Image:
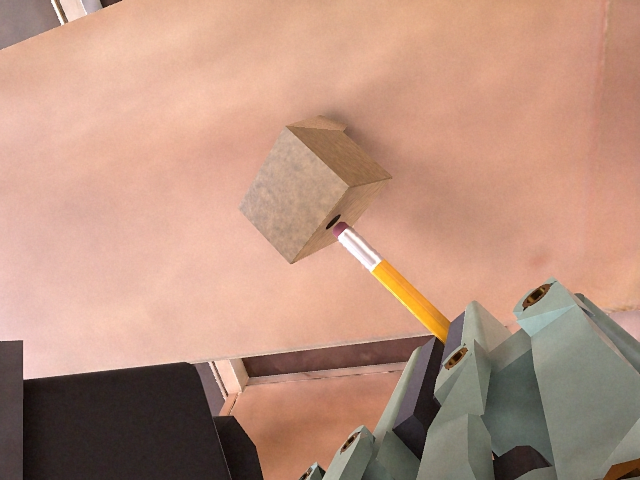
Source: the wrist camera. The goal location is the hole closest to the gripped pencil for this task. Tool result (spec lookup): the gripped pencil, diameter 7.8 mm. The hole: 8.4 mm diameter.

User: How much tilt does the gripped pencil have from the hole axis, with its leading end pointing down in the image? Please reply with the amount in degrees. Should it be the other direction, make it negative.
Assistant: 0

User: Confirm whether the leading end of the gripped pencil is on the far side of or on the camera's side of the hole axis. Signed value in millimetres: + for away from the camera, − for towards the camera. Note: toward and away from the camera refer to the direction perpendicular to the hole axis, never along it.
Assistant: -1.7

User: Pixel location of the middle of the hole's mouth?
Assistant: [333, 222]

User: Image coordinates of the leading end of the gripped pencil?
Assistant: [336, 226]

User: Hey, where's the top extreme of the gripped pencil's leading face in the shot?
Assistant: [342, 219]

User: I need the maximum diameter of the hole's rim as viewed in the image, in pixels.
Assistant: 21

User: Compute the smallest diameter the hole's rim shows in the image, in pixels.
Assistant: 5

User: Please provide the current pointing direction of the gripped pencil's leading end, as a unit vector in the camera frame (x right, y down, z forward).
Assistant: [-0.69, -0.69, 0.21]

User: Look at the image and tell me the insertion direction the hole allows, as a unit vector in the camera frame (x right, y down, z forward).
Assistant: [-0.69, -0.70, 0.21]

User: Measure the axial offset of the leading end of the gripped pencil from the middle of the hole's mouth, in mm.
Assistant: 2.5

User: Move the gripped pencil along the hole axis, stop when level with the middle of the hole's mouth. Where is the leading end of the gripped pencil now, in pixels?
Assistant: [332, 221]

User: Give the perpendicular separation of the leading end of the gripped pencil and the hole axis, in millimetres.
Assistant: 1.7
